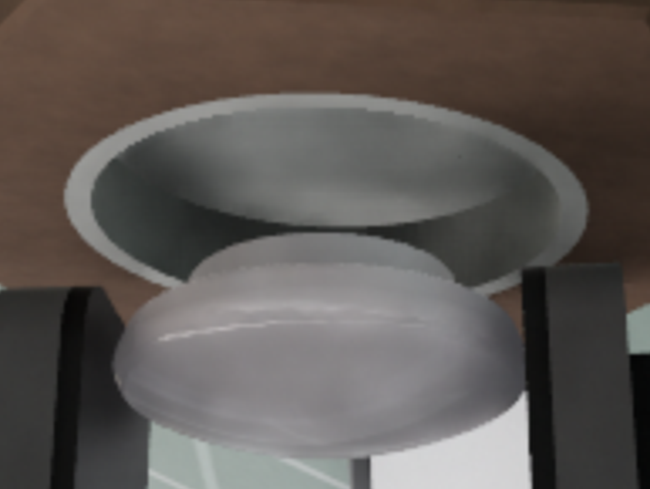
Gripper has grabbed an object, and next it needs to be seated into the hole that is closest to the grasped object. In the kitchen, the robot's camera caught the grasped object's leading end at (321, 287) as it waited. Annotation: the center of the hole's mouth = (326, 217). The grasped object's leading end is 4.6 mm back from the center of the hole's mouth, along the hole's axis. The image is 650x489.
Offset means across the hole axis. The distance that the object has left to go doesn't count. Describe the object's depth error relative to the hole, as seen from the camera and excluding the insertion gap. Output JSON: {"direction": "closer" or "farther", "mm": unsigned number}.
{"direction": "farther", "mm": 2.0}
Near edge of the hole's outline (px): (329, 107)
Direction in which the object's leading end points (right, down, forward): [0.00, -0.93, 0.37]
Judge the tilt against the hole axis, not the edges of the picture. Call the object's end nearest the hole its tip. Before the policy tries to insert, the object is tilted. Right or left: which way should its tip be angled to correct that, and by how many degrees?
Right, 2 degrees
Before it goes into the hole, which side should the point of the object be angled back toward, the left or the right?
It should be angled back toward the right.
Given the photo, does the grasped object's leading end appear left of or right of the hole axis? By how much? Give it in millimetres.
Left, 0.1 mm
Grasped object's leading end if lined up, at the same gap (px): (324, 276)
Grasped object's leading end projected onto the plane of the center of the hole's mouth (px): (323, 229)
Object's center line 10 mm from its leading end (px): (321, 418)
